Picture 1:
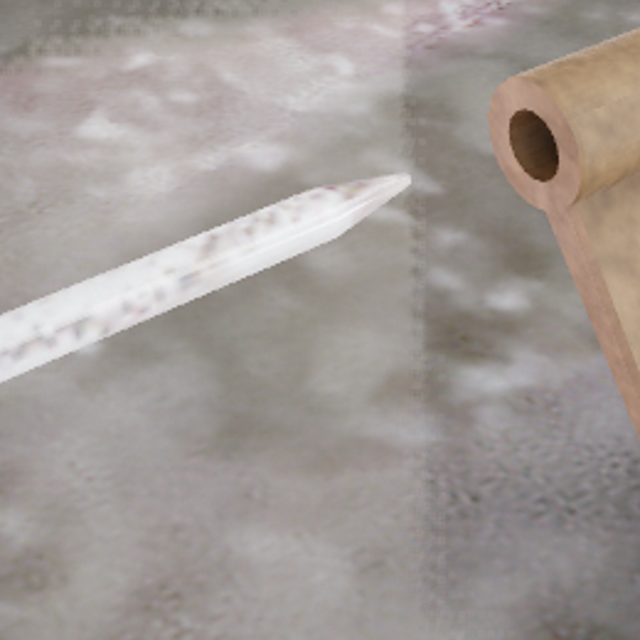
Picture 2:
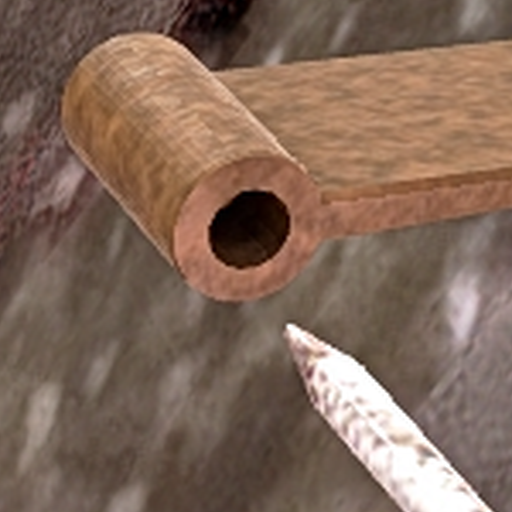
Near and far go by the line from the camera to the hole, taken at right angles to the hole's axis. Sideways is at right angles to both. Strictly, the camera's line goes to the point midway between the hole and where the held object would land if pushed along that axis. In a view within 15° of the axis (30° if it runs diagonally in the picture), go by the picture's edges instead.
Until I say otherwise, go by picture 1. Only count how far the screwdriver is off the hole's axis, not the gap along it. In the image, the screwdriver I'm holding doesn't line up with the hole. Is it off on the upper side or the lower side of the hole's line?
upper
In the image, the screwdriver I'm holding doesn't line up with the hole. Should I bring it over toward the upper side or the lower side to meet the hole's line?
lower
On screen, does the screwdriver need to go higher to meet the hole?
No
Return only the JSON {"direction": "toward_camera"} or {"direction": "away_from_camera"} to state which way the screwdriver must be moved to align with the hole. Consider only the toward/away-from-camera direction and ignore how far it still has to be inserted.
{"direction": "toward_camera"}
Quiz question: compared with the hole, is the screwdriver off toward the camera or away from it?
Away from it
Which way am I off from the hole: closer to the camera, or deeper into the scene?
Deeper into the scene.
